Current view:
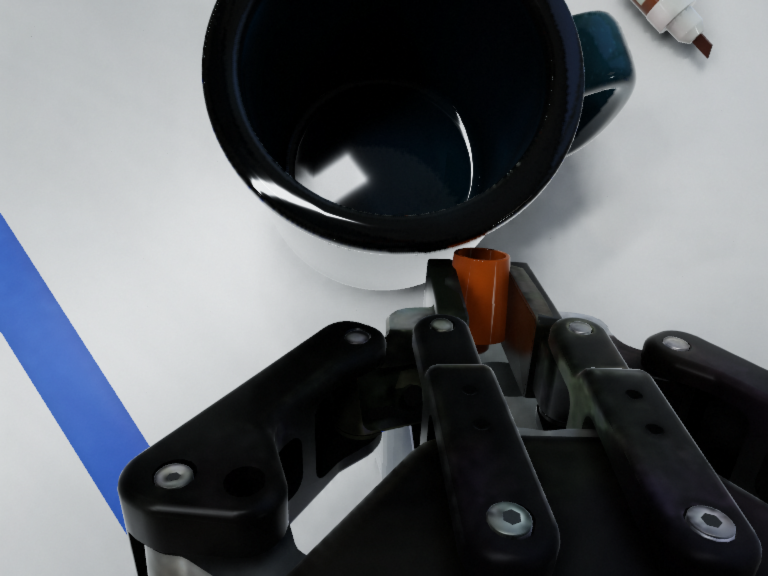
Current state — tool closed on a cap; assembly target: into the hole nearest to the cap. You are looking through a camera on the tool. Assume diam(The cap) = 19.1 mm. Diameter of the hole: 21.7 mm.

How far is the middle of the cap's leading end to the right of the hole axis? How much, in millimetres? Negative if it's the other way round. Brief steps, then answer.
Leading end at [472, 349], hole at [503, 378]
Gap along the axis ≈ 6.6 mm
Pushed straight in, it lands at [470, 370]
Its miss has a component of 33.4 px to the left
Scale that way ≈ 3.53 px/mm
Offset = 33.4 / 3.53 = 9.5 mm
Answer: -9.5
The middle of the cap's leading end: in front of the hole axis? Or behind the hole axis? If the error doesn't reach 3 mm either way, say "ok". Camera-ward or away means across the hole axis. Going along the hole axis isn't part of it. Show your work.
Leading end at [472, 349], hole at [503, 378]
Gap along the axis ≈ 6.6 mm
Pushed straight in, it lands at [470, 370]
Its miss has a component of 3.7 px away from the viewer
Scale that way ≈ 1.52 px/mm
Offset = 3.7 / 1.52 = 2.4 mm
Answer: ok
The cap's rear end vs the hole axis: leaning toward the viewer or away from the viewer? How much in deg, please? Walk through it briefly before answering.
If it were straight, the cap would be seen about 66° from end-on
It's seen about 68° from end-on
Its rear end leans 68 - 66 = 2° away from the viewer, so its leading end points toward the viewer
Answer: Away, 2°
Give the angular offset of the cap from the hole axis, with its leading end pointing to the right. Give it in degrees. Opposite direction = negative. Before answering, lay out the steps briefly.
Leading end at [472, 349]
20 mm back along its center line: [479, 283]
If it were straight, that would be at [477, 283]
The difference has a component of 1.4 px to the right
At about 3.65 px/mm, that's 1.4 / 3.65 = 0.4 mm
Its rear end leans asin(0.4 / 20) = 1° that way, so its leading end points to the left
Answer: -1
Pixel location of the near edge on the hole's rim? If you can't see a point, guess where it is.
[503, 396]
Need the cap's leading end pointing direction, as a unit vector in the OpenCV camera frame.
[-0.05, 0.95, 0.30]
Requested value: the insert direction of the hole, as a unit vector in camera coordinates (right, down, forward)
[-0.02, 0.95, 0.31]
